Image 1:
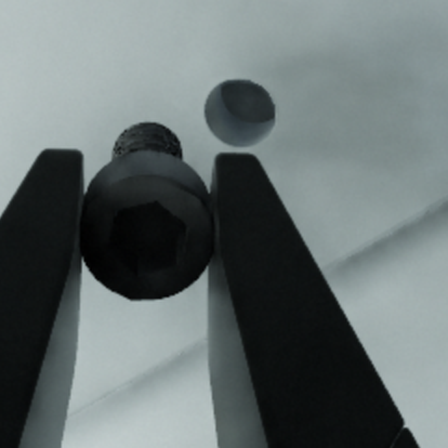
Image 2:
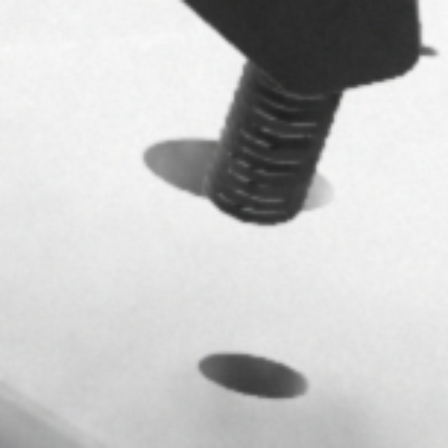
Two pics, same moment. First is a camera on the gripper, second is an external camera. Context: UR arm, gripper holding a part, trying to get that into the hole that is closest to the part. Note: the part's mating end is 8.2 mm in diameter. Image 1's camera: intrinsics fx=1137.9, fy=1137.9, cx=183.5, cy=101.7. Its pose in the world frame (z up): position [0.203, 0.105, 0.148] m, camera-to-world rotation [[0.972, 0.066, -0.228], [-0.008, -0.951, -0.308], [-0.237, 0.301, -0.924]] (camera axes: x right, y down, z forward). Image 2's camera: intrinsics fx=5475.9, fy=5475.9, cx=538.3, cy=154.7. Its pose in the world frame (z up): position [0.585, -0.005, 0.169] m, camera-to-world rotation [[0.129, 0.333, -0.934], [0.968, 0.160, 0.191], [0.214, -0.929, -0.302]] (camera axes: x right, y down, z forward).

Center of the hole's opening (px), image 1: [240, 113]
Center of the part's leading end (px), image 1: [147, 154]
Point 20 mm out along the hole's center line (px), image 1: [204, 170]
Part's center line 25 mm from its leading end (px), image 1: [147, 228]
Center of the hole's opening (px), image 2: [254, 374]
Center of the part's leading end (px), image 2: [252, 197]
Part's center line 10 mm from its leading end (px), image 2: [287, 98]
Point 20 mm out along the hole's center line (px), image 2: [304, 142]
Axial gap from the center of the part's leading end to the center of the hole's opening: 11.8 mm
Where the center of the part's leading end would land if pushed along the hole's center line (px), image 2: [223, 331]
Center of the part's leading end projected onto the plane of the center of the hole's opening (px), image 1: [172, 122]
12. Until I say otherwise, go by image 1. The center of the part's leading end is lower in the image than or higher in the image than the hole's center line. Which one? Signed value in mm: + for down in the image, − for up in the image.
1.9
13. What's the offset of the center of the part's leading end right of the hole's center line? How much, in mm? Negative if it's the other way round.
-8.8
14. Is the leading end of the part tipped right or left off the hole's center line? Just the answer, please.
Left
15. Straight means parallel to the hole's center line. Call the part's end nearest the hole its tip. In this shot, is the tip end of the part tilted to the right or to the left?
It's tilted to the left.
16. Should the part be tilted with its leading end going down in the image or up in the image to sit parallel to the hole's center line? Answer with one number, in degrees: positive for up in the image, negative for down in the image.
4
